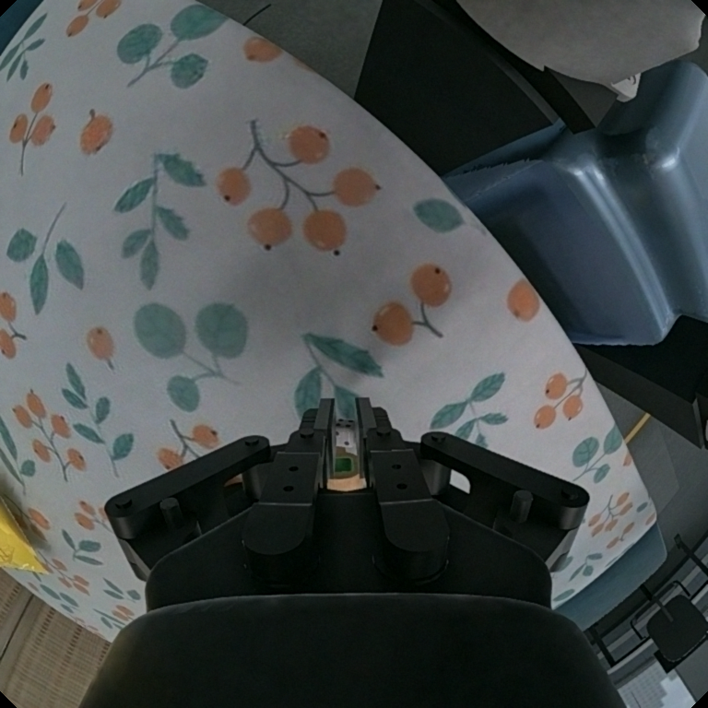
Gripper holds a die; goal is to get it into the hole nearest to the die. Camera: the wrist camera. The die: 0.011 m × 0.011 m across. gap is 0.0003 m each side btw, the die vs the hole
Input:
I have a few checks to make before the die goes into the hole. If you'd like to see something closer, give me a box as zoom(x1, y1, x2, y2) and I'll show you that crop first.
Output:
zoom(310, 420, 410, 520)
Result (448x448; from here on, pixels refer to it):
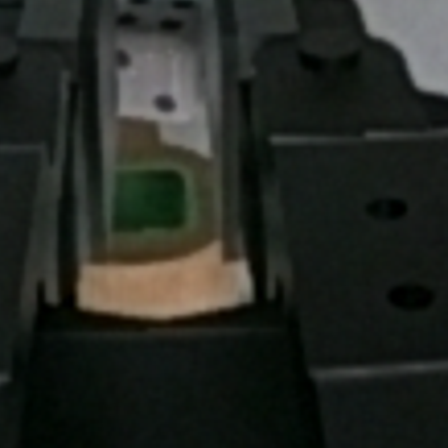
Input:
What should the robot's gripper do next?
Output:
Twist the die 20.0° anticlockwise, as seen from its rear end. Shift the die 2.7 mm to the left and 2.2 mm further from the camera. Then push it straight in.
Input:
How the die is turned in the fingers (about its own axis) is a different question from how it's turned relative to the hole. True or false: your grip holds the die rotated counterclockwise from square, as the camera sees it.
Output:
False
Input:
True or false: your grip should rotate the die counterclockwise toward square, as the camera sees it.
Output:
True
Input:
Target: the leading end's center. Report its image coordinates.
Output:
x=158, y=99
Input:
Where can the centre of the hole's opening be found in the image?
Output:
x=136, y=199
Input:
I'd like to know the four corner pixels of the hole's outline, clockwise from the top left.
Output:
x=84, y=172, x=182, y=167, x=191, y=227, x=88, y=233
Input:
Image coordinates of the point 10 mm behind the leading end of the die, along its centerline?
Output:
x=155, y=19
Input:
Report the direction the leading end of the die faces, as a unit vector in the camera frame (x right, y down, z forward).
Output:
[0.02, 0.96, 0.29]
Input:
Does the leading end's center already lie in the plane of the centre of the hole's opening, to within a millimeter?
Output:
no
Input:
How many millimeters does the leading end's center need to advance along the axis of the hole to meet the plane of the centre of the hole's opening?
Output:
15.3 mm
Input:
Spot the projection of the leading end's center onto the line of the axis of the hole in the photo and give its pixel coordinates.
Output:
x=133, y=89
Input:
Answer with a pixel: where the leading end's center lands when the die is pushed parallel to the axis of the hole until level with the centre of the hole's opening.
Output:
x=160, y=210
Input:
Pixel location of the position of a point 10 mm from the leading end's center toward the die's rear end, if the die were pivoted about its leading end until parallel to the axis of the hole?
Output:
x=156, y=20
